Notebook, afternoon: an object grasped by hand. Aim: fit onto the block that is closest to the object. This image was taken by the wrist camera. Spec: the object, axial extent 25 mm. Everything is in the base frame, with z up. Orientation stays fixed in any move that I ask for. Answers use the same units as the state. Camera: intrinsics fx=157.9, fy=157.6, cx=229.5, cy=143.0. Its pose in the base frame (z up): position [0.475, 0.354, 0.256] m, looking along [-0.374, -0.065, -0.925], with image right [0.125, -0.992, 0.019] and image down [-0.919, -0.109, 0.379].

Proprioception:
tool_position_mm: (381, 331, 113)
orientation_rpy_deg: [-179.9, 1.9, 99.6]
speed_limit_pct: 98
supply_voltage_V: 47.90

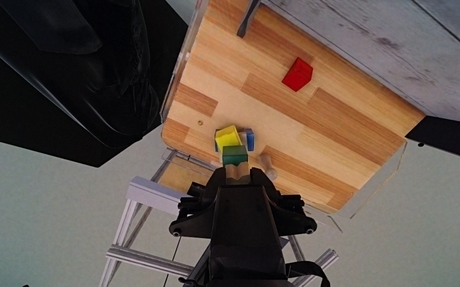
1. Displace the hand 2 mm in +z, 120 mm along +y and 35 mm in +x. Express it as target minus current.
(35, 120, 2)
